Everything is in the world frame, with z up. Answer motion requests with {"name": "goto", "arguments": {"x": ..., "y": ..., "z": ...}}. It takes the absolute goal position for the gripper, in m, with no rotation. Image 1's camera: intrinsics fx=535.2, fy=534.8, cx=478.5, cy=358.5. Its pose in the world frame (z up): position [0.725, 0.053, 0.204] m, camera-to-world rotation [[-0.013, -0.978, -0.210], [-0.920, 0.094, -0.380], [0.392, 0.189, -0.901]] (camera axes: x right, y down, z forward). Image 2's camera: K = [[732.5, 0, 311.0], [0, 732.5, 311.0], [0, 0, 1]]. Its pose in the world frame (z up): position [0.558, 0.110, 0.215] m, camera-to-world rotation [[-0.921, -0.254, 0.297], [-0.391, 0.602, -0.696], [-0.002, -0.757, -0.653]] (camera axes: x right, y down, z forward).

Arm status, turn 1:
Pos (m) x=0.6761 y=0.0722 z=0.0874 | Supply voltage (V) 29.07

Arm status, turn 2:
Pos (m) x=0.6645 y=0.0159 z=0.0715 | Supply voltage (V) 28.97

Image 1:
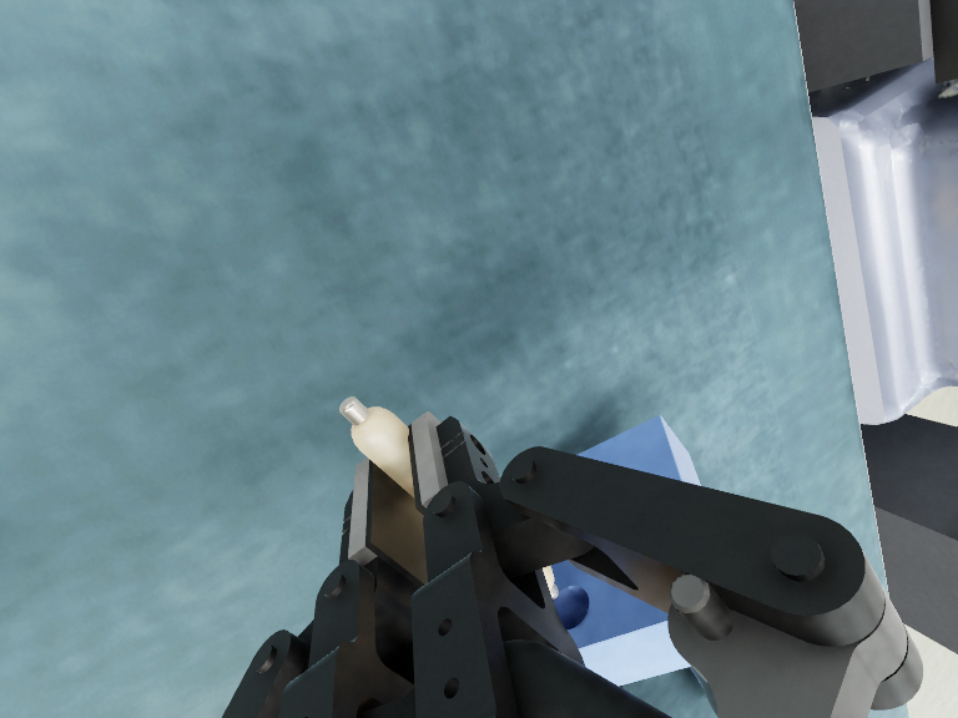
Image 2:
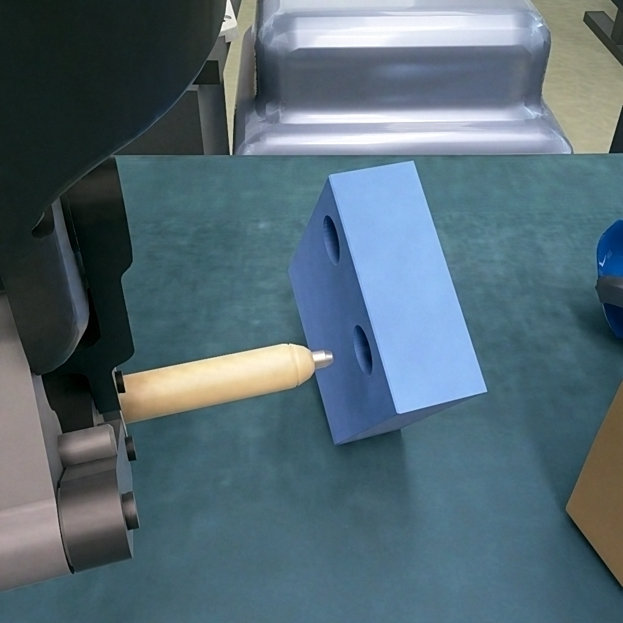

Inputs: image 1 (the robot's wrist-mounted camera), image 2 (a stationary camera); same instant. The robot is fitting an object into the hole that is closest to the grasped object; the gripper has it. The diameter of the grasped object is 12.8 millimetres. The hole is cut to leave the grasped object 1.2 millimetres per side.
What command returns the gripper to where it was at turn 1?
{"name": "goto", "arguments": {"x": 0.6761, "y": 0.0722, "z": 0.0874}}
